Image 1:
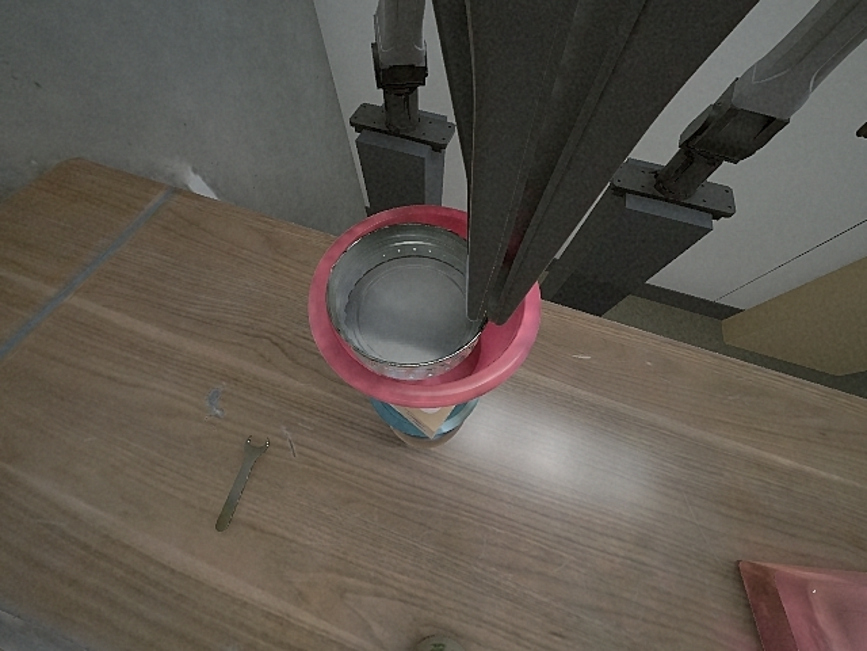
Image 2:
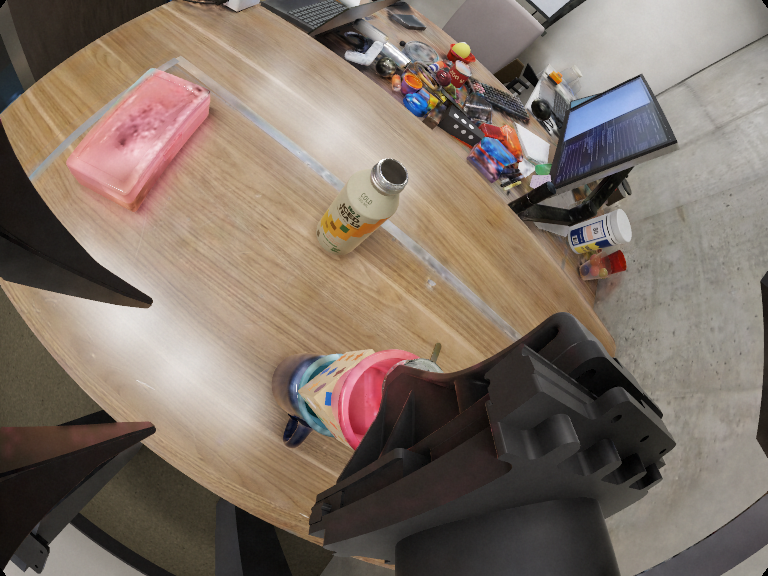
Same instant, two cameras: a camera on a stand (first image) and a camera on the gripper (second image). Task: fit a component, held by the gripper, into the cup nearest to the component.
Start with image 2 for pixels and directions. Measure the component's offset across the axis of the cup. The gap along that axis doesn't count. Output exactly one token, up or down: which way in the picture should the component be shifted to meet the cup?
down

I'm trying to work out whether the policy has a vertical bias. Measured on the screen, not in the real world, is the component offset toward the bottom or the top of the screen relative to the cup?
Top

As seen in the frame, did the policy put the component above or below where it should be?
Above

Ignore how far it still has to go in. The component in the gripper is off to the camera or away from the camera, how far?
Away from the camera, 3.8 mm.

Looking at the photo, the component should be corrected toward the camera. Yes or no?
Yes

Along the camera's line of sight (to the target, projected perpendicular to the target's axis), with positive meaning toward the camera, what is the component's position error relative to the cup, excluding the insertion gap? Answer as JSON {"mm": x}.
{"mm": -3.8}
